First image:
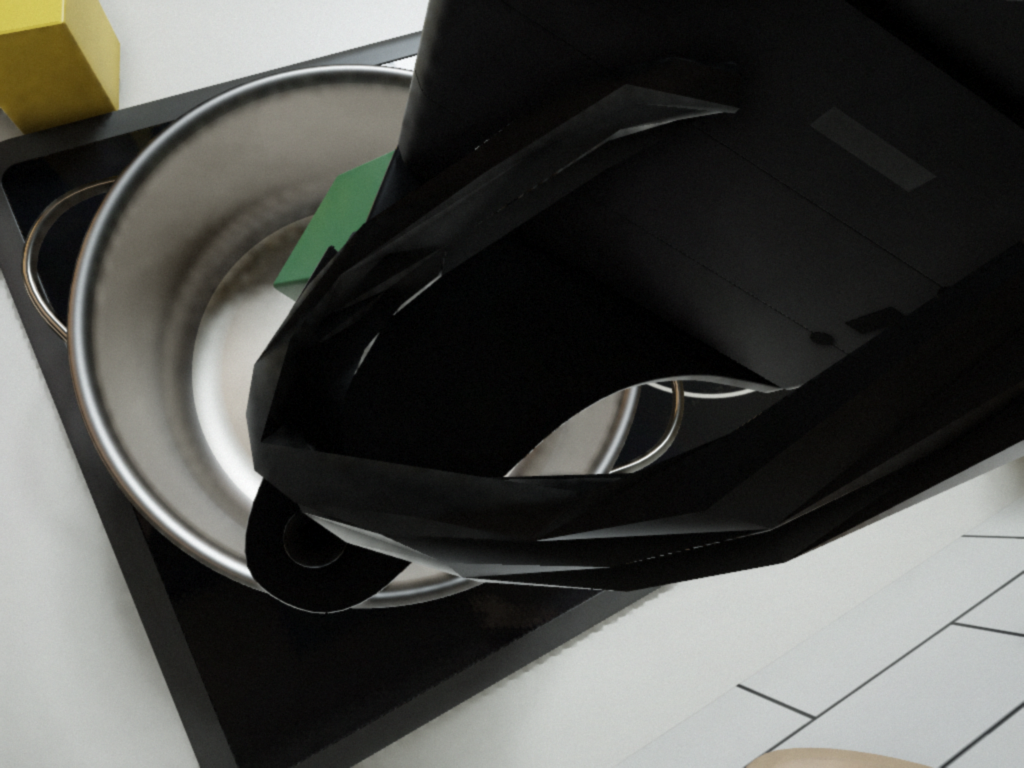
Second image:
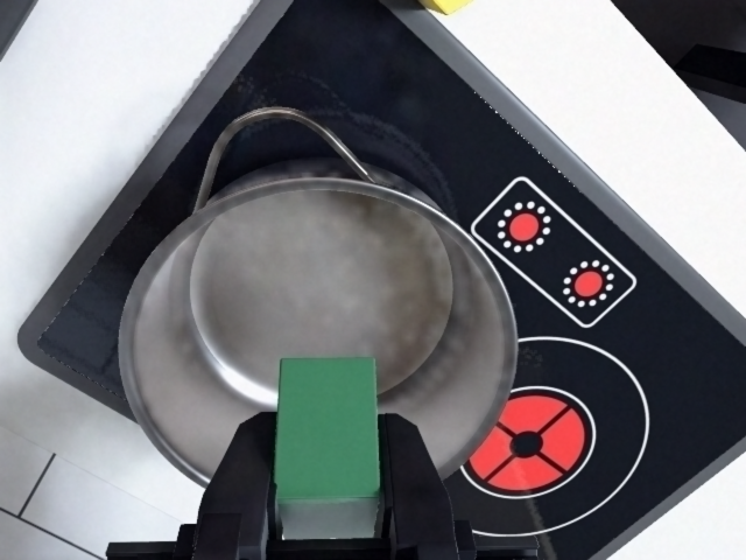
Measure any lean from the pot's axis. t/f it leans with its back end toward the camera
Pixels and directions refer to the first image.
true
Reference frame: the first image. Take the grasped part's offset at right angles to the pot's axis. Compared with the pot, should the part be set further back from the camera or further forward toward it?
Further forward
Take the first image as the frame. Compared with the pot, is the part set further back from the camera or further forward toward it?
Further back
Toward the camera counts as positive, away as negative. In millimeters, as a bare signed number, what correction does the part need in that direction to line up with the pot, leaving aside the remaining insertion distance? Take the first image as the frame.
2
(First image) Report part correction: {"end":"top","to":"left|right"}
{"end":"top","to":"left"}
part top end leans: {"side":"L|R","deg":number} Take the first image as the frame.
{"side":"R","deg":27}
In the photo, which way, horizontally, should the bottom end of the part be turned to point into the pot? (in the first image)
Right
